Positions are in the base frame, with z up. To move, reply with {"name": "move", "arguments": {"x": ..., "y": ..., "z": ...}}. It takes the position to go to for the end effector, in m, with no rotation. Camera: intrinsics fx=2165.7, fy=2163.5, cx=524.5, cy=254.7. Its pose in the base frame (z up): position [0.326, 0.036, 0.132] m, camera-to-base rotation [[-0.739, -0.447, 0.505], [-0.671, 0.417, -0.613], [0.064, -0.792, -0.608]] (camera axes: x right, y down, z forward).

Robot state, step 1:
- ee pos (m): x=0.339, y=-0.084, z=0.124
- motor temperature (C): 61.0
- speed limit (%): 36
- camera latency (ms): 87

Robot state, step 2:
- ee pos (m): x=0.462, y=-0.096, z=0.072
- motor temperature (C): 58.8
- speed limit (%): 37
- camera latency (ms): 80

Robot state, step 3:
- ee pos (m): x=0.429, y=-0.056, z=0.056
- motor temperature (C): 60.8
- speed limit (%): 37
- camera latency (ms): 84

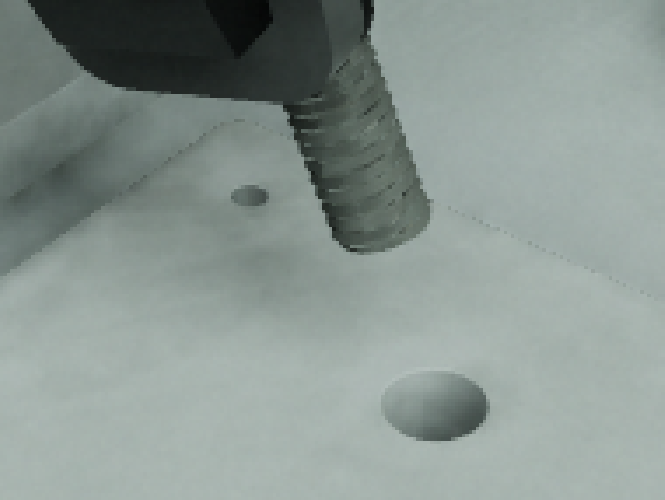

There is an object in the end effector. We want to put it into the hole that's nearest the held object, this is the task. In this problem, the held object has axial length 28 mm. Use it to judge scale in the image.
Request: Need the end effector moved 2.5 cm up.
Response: {"name": "move", "arguments": {"x": 0.429, "y": -0.056, "z": 0.081}}
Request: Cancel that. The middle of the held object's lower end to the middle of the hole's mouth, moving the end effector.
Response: {"name": "move", "arguments": {"x": 0.425, "y": -0.058, "z": 0.039}}
